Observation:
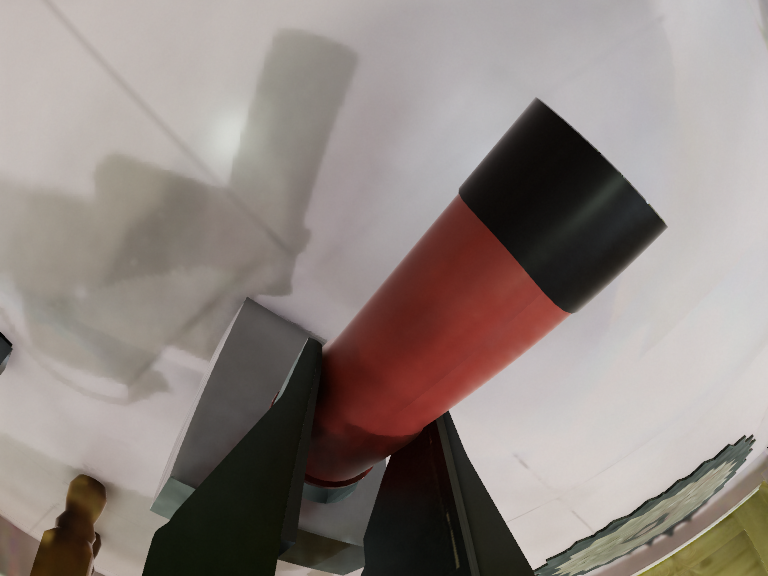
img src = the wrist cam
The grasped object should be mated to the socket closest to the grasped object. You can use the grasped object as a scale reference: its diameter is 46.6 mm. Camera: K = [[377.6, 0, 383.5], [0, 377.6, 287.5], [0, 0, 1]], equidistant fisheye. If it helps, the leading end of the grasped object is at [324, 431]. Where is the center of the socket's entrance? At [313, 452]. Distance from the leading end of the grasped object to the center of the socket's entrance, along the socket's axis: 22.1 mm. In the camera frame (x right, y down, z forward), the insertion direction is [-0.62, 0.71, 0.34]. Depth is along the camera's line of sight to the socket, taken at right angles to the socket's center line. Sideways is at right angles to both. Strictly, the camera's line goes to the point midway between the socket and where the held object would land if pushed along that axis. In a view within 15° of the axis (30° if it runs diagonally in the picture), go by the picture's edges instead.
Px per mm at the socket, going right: 2.3
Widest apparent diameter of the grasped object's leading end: 120 px
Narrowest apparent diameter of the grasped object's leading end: 101 px
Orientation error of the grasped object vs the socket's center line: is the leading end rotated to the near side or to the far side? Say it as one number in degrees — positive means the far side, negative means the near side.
17
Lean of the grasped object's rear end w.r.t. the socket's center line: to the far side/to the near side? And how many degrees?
Near side, 17 degrees
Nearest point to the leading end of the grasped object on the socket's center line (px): [341, 427]
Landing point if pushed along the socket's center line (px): [296, 457]
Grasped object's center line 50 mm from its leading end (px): [391, 372]
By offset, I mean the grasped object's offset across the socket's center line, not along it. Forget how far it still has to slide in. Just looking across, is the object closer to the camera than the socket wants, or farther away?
closer
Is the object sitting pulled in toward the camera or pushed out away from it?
Pulled in toward the camera, 10 mm.
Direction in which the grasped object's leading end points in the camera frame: [-0.50, 0.62, 0.60]
